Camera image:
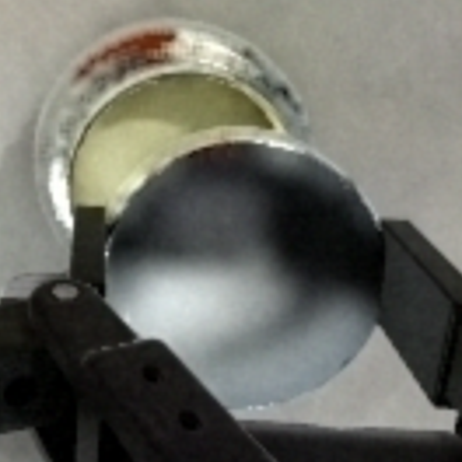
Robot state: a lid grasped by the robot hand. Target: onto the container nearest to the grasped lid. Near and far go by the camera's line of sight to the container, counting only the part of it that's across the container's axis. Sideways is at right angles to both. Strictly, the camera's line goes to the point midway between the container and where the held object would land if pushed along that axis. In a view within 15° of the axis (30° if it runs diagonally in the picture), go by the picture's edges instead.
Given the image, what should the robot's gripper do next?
Shift the lid 3 mm to the left and 16 mm nearer to the camera. Then guide it straight on.

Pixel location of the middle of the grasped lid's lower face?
(232, 257)

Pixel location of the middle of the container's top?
(185, 189)

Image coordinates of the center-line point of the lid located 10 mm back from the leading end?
(240, 274)

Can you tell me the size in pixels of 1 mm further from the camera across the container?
3.9

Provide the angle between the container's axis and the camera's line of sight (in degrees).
17°

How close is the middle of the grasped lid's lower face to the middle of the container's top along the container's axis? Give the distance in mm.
Unclear from this far: roughly 0 to 16 mm. A closer look would settle it.

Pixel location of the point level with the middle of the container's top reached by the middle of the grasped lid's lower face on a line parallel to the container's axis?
(223, 240)

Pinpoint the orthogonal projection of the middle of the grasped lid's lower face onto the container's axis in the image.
(192, 202)
